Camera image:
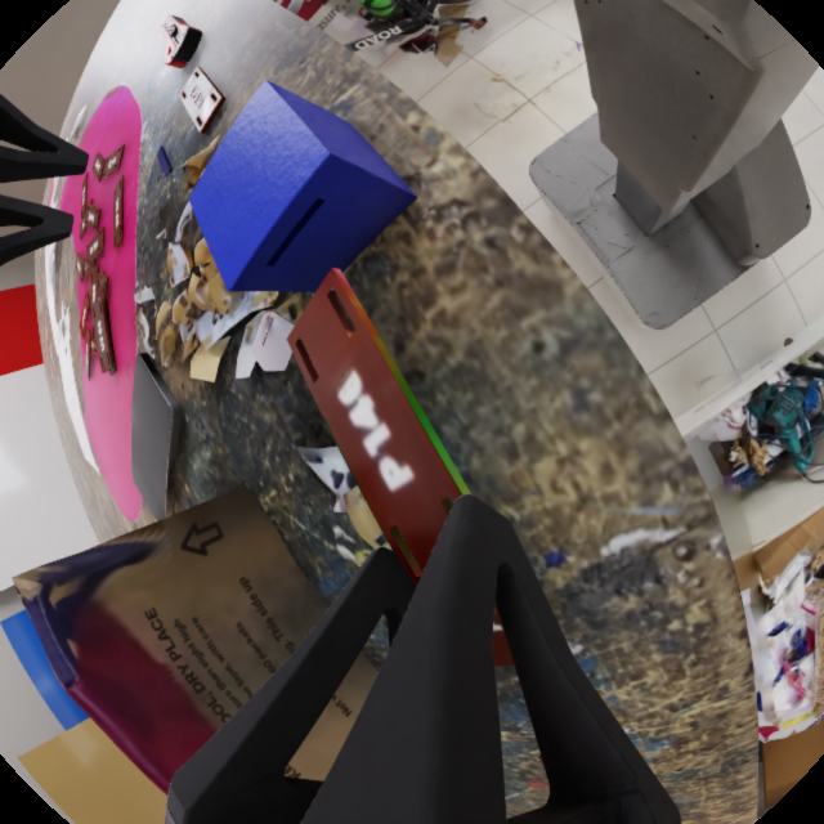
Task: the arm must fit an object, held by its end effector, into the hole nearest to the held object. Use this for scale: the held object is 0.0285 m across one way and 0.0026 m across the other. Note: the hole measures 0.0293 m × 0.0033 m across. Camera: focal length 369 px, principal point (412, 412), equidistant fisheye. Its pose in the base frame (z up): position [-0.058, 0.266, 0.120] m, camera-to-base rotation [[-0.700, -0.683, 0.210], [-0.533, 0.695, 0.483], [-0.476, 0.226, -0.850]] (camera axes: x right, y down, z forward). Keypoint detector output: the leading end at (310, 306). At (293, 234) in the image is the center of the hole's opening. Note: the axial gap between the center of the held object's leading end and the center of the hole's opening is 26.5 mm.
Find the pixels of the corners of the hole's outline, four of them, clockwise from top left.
(317, 198), (325, 200), (273, 266), (265, 266)
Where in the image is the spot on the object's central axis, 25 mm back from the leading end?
(348, 379)
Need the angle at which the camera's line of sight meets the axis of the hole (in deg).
52.7
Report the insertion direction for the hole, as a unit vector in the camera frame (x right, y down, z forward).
[-0.53, -0.85, 0.07]
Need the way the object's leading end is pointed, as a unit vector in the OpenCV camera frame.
[-0.48, -0.84, 0.23]
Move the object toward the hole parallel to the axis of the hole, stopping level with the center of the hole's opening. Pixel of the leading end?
(273, 241)
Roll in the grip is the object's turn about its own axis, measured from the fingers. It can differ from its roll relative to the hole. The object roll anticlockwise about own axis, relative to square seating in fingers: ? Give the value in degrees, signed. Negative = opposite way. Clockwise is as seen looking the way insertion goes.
+7.2
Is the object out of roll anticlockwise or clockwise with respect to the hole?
Anticlockwise
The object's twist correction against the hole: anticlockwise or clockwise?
The twist correction is clockwise.
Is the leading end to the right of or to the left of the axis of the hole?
Left
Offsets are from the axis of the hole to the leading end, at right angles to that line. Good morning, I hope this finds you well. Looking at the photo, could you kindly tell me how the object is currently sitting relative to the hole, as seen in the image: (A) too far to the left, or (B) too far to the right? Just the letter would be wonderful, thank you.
A
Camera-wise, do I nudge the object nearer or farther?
farther
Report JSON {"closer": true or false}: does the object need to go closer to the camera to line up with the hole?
{"closer": false}
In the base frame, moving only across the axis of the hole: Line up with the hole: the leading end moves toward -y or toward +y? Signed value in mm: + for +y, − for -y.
-4
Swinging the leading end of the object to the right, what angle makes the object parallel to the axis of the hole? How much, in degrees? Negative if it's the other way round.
-2.7
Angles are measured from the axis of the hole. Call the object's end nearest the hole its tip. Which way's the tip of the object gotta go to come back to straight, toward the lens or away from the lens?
Toward
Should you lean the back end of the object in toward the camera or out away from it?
away
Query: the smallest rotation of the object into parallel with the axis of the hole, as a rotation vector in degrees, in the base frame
[-2, -9, -3]
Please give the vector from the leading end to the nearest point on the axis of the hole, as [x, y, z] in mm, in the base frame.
[-1.1, -4.0, -5.3]
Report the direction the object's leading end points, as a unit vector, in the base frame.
[0.96, -0.22, -0.15]
